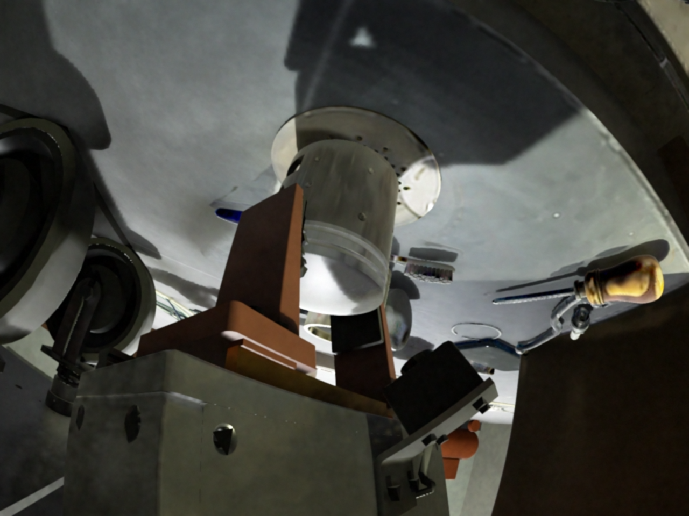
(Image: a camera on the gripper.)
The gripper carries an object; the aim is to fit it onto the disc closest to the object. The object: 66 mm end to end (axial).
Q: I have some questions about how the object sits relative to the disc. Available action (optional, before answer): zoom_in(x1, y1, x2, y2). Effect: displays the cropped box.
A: zoom_in(150, 0, 560, 410)
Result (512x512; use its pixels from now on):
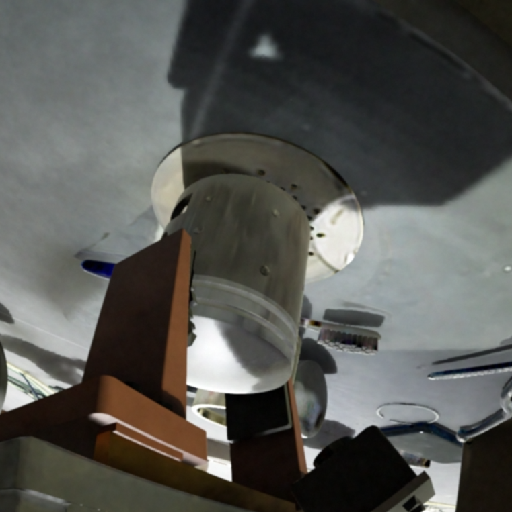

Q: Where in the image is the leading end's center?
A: (241, 228)

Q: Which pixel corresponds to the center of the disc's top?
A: (253, 223)

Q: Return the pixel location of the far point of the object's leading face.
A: (229, 267)

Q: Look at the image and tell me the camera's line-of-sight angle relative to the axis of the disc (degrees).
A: 49°

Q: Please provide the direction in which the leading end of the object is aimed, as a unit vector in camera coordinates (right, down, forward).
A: [0.19, -0.85, 0.49]

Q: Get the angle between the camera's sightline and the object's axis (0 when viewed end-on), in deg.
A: 47°

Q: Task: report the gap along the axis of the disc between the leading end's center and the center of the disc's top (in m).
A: 0.012 m

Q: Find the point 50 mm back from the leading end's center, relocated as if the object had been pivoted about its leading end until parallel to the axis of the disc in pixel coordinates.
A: (205, 334)

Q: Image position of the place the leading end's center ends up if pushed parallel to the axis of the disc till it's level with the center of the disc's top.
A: (248, 207)

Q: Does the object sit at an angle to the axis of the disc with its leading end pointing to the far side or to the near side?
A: Far side

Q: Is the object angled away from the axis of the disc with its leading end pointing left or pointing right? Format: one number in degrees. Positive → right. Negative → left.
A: -2

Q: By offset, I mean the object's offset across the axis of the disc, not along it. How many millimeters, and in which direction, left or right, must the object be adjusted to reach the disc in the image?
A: 4 mm, right

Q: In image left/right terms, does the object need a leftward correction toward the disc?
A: No

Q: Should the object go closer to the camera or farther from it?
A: Farther

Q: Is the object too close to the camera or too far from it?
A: Too close
